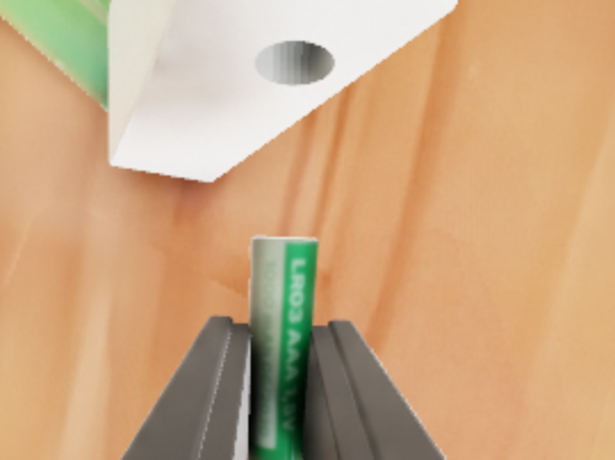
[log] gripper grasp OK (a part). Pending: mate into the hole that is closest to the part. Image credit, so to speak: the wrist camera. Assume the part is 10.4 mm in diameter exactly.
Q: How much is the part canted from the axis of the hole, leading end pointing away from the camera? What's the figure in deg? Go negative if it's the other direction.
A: -9
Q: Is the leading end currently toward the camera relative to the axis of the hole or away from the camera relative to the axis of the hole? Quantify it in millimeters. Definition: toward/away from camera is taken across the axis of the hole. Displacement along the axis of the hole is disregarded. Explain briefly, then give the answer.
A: Leading end at (284, 237), hole at (294, 65)
Gap along the axis ≈ 24.2 mm
Pushed straight in, it lands at (294, 63)
Its miss has a component of 1.9 px toward the camera
Scale that way ≈ 3.92 px/mm
Offset = 1.9 / 3.92 = 0.5 mm
=> 0.5 mm toward
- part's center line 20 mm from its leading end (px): (278, 363)
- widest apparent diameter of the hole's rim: 81 px
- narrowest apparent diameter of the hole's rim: 45 px
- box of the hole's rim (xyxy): [254, 40, 334, 85]
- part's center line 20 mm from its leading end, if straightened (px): (277, 367)
